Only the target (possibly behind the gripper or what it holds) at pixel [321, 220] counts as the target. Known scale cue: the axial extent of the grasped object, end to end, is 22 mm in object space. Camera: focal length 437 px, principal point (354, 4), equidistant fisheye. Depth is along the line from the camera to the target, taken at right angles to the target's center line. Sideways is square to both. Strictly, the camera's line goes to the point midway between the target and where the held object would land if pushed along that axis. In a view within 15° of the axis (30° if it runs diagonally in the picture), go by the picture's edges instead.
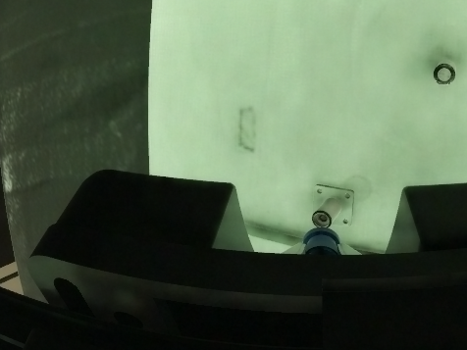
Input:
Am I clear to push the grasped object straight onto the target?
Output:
Not yet. Swing the grasped object's back end 15.3 deg left and 10.2 deg to the far side, pivoting on its leading end. Move the grasped object 5.4 mm left and 2.4 mm to the near side. Then guide it straight on.
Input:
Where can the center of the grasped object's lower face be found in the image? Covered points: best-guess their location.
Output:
(321, 242)
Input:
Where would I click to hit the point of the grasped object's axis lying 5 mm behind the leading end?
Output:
(321, 248)
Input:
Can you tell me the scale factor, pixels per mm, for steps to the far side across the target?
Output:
2.1
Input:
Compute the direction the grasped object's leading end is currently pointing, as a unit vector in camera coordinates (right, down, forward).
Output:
[-0.06, 0.05, 1.00]
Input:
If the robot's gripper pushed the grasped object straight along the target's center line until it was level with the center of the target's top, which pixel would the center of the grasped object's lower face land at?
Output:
(329, 231)
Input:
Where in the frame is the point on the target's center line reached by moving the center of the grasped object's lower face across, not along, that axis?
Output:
(313, 230)
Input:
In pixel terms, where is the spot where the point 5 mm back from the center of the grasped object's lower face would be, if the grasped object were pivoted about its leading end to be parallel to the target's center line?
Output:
(317, 248)
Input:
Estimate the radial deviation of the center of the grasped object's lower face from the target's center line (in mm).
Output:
5.9
